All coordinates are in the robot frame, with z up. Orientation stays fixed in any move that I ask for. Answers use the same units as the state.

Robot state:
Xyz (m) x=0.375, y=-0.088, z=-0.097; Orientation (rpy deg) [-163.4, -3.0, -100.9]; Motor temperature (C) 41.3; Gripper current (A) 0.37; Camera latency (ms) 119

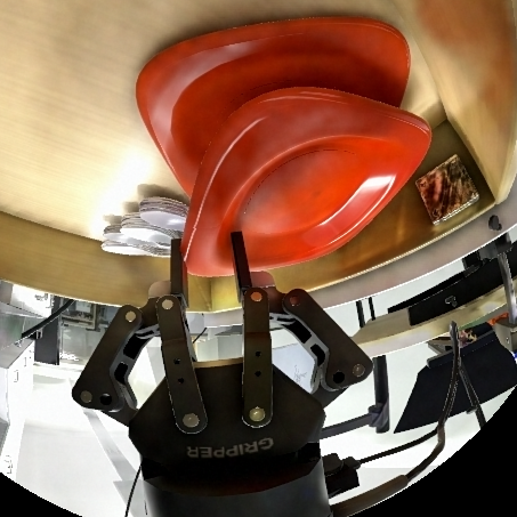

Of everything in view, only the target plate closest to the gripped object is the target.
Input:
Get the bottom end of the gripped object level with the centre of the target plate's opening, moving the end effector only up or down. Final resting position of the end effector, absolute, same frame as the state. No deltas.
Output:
x=0.375, y=-0.088, z=-0.125
